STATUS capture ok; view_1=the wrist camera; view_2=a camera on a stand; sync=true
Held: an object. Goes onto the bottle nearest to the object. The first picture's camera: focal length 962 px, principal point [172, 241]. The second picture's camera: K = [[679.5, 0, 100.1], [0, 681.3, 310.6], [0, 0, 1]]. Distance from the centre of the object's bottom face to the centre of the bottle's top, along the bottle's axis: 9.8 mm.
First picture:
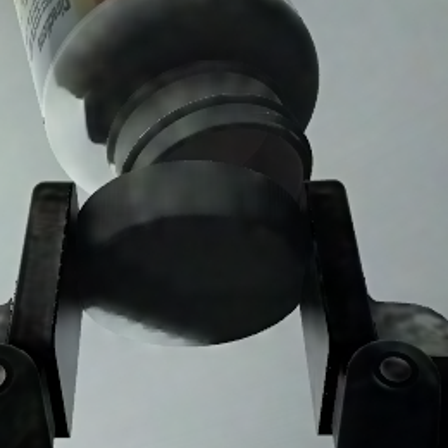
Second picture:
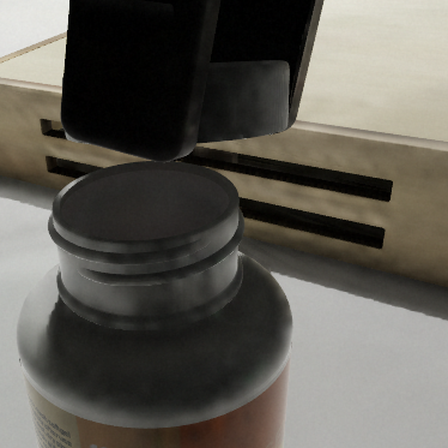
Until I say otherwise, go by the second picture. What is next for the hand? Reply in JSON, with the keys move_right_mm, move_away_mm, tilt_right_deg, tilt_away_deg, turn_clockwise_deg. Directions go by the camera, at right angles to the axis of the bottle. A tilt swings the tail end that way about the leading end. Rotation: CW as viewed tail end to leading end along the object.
{"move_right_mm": -6.2, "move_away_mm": -6.7, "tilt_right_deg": -1, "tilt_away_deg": -14, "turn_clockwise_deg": 0}
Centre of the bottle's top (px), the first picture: [222, 196]
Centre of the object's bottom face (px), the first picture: [188, 235]
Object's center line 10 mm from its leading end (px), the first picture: [190, 283]
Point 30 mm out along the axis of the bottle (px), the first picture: [273, 319]
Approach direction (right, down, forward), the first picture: [-0.24, -0.71, 0.66]
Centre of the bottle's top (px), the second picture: [144, 197]
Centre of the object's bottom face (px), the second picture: [174, 130]
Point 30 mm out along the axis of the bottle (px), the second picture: [133, 27]
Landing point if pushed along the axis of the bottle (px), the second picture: [176, 179]
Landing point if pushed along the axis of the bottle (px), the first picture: [175, 198]
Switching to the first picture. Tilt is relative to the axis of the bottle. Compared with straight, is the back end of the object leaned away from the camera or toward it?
Away from the camera
